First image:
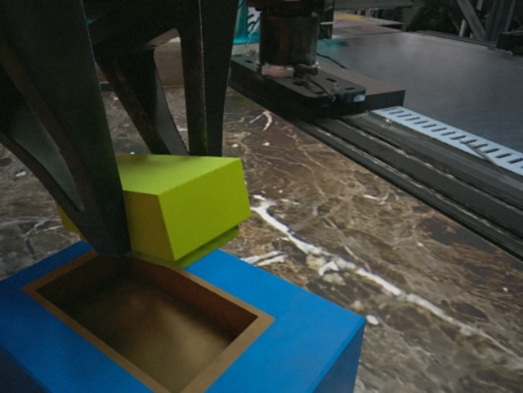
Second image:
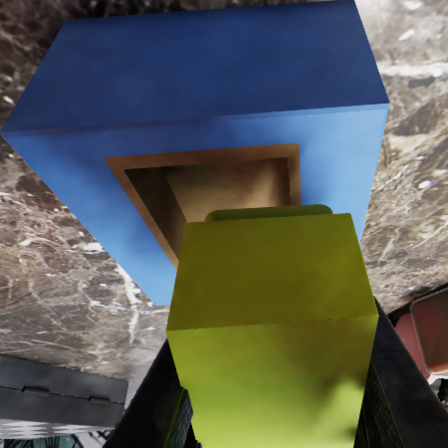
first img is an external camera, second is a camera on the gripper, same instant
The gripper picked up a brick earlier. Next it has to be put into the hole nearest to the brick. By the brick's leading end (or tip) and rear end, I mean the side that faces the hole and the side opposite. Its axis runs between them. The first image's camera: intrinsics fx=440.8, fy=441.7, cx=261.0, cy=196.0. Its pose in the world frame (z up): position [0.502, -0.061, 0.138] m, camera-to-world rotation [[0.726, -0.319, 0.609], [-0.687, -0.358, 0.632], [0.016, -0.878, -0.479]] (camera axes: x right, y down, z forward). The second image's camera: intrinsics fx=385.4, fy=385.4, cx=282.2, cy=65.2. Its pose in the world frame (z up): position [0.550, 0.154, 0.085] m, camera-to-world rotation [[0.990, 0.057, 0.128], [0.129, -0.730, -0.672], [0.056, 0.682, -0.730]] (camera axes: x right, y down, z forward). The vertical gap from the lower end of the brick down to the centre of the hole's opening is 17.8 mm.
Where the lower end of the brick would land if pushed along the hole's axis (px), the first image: (160, 278)
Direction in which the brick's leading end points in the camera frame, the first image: [0.17, 0.93, 0.32]
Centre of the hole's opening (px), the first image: (143, 303)
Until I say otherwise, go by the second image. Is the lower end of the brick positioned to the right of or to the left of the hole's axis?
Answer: Right
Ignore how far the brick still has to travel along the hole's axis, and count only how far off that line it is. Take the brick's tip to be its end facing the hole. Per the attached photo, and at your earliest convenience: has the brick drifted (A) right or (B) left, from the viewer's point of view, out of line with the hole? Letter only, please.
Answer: A
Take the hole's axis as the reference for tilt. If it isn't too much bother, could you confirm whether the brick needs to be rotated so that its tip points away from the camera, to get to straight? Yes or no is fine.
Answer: No
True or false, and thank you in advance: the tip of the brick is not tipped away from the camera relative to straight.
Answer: False
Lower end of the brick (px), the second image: (271, 291)
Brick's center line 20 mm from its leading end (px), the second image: (276, 394)
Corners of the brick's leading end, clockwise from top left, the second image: (202, 209), (333, 201), (322, 351), (225, 359)
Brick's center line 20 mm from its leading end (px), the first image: (140, 180)
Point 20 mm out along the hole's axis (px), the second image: (224, 312)
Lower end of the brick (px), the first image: (155, 236)
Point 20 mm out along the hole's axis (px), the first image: (136, 253)
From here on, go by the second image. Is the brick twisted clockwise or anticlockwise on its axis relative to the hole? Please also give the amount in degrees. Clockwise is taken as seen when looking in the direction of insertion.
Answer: Clockwise, 3.2°
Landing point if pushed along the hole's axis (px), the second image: (269, 219)
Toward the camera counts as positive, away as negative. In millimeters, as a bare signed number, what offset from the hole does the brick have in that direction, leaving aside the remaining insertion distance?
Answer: 6.3
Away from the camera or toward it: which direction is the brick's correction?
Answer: Away from the camera.
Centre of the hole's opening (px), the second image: (228, 230)
